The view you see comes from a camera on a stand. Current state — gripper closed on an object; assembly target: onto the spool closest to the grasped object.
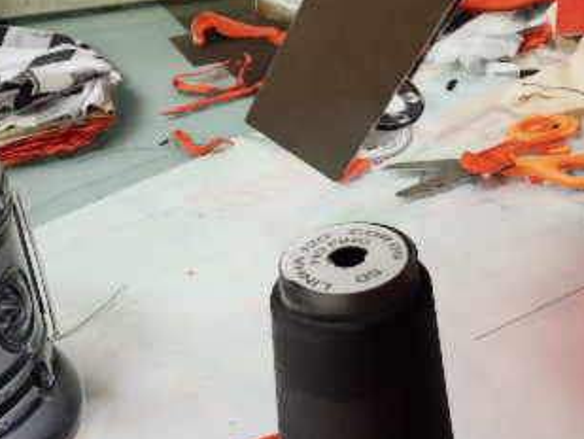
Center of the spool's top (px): [348, 257]
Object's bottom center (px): [365, 128]
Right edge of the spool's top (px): [418, 250]
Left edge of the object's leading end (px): [317, 122]
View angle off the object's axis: 53.0°
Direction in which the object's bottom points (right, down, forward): [-0.26, 0.78, 0.57]
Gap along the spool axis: 29.6 mm
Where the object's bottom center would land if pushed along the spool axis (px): [374, 243]

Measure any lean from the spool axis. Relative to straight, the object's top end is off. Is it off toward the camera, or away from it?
toward

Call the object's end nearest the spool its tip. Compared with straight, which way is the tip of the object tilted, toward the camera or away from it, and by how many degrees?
Away from the camera, 14.9°

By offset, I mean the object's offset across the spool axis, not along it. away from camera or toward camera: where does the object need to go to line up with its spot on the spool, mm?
toward camera, 5.0 mm

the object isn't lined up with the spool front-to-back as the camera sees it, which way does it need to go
forward, toward the camera

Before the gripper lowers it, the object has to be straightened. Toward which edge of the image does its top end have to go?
Left

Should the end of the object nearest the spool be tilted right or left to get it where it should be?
right
